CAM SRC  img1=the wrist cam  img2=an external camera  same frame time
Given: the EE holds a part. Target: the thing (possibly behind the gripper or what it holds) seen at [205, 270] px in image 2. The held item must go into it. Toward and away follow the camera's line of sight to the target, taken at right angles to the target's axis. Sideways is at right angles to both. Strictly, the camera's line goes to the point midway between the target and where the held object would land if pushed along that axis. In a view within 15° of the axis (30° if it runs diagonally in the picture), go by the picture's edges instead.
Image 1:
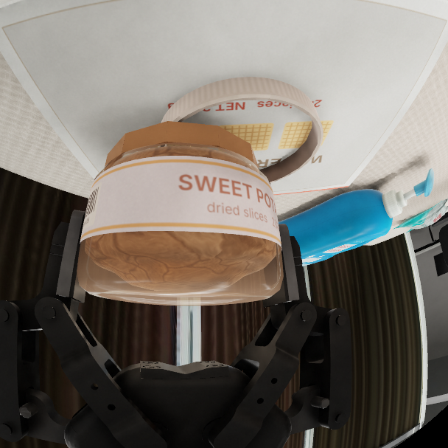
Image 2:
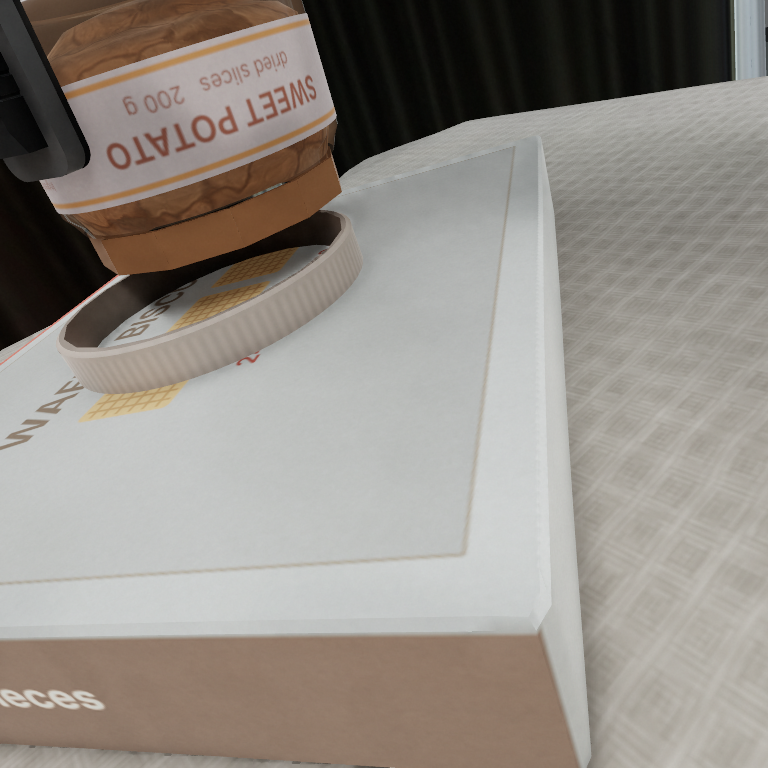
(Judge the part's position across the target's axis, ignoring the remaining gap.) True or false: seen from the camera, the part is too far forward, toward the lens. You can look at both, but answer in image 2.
False
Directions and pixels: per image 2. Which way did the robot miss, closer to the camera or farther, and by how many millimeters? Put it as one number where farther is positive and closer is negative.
+28.5 mm
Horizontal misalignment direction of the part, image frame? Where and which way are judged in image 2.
right
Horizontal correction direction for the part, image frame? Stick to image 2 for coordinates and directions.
left
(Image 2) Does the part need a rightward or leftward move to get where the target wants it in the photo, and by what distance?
Leftward, 11.3 mm
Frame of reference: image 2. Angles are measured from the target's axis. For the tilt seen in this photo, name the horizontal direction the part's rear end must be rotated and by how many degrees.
Left, 2°
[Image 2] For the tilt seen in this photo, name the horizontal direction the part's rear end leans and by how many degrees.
Right, 2°
